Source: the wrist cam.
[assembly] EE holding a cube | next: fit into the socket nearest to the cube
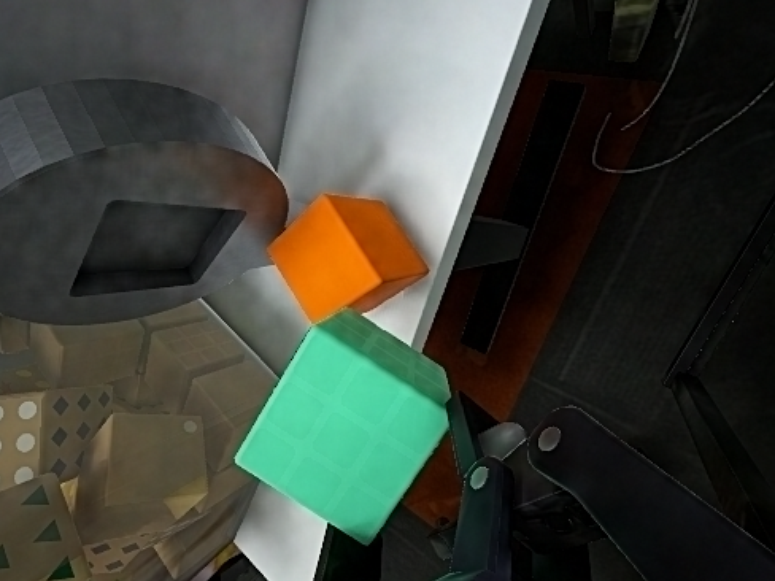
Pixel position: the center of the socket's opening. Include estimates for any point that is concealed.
(163, 252)
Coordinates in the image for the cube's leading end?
(296, 371)
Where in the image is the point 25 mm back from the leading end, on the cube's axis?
(347, 403)
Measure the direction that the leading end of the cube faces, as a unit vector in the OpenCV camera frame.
[-0.85, -0.53, 0.03]
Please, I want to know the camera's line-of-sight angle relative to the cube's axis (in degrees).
82.4
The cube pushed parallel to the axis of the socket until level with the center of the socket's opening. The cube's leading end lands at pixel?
(209, 216)
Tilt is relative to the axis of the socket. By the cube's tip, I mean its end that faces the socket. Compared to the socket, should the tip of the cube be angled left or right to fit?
Right.
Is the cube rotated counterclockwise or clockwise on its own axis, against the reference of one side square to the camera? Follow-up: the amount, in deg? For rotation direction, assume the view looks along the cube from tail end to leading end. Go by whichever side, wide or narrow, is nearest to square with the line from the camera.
24.0 degrees counterclockwise
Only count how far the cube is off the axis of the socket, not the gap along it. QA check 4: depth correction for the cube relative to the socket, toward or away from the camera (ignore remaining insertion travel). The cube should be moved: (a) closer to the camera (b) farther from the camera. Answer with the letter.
b
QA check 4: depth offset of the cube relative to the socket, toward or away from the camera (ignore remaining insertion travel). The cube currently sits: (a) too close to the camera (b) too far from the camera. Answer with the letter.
a
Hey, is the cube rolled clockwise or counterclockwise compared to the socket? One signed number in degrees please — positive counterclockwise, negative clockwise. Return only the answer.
-20.3
